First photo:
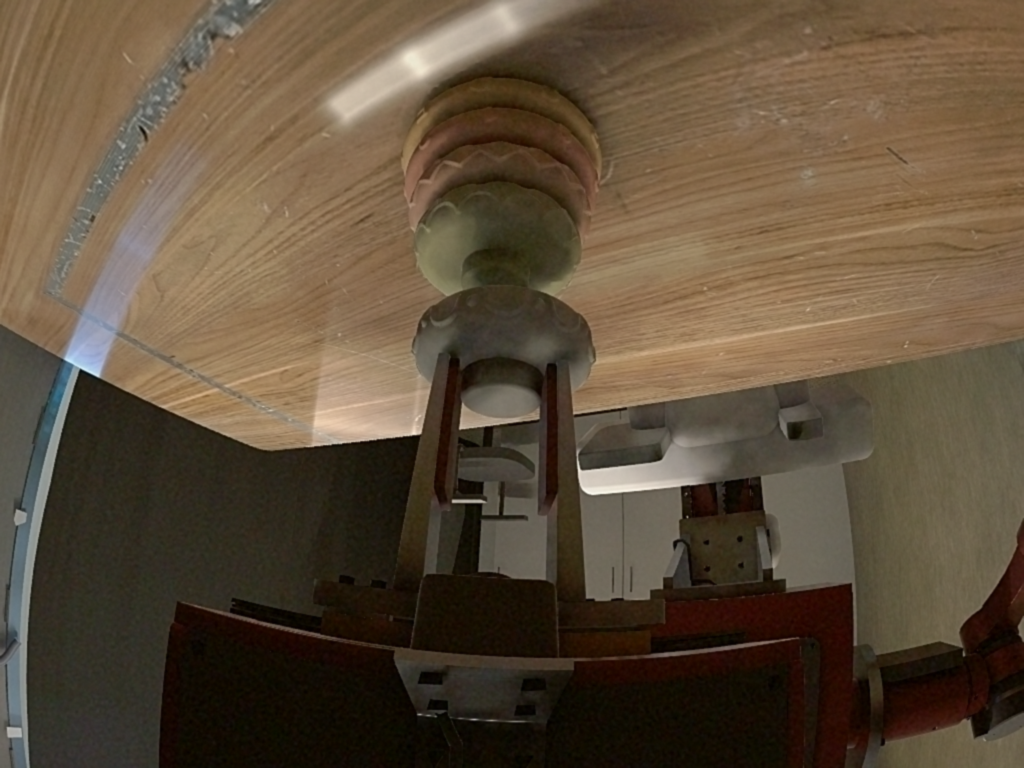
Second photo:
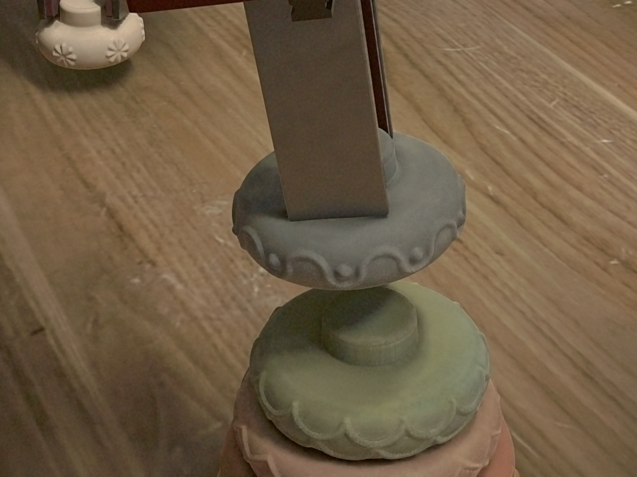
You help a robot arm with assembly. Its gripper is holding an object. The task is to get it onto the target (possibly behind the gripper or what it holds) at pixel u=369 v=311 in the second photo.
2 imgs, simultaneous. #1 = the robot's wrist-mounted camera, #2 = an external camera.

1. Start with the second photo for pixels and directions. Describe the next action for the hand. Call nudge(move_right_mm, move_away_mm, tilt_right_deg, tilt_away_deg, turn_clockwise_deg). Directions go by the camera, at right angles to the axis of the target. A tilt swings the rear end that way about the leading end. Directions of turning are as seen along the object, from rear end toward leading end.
nudge(4.4, -5.4, 4, 0, 0)
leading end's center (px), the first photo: [504, 333]
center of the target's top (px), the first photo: [494, 288]
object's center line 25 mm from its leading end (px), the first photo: [501, 398]
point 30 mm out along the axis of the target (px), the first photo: [488, 358]
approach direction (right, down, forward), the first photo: [0.05, -0.91, 0.42]
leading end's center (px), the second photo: [352, 232]
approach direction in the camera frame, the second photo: [0.03, 0.82, 0.57]
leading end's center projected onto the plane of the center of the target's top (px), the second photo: [353, 299]
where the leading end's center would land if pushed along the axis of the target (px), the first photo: [508, 281]

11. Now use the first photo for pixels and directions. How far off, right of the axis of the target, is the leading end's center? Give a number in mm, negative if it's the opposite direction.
5

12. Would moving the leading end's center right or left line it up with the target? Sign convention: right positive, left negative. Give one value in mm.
-5

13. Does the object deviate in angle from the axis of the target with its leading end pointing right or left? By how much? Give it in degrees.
0 degrees
